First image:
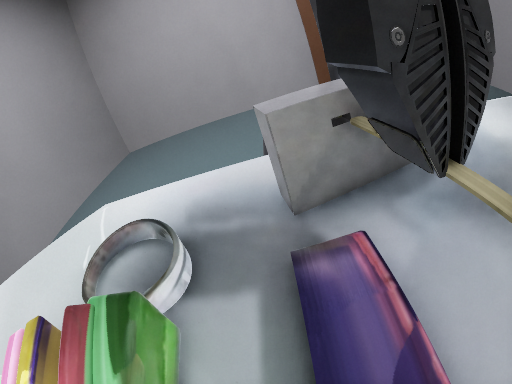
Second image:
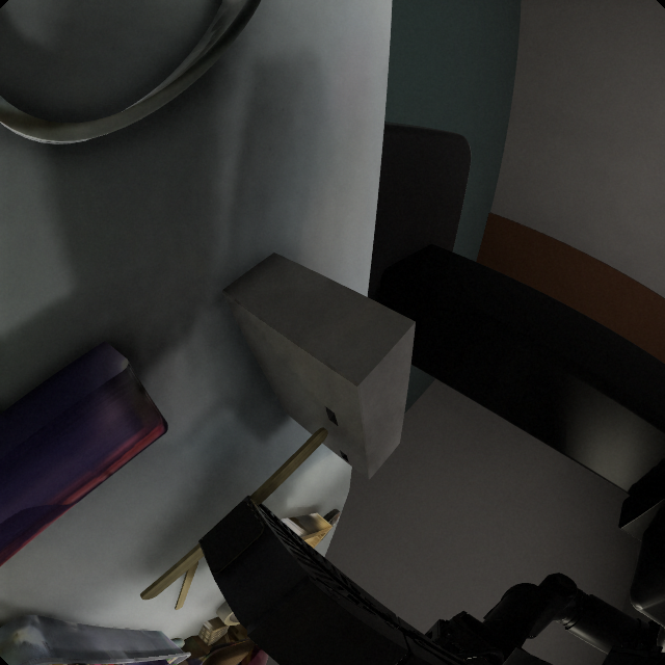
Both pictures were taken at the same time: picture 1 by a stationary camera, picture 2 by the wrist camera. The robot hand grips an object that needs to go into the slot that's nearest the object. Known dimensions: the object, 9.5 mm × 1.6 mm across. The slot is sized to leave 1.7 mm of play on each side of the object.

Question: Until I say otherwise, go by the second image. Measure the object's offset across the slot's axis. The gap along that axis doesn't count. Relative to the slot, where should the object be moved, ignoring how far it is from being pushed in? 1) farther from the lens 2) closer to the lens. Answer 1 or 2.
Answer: 2

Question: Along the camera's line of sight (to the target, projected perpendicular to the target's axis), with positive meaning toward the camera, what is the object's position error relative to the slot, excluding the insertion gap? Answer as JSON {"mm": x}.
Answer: {"mm": -5}

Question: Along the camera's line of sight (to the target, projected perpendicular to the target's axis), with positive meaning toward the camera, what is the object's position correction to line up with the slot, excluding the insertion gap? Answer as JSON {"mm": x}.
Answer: {"mm": 5}

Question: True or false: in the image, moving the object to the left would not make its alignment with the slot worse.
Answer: True

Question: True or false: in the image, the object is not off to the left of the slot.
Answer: True

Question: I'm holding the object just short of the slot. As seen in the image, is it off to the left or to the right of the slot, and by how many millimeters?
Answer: To the right, 2 mm
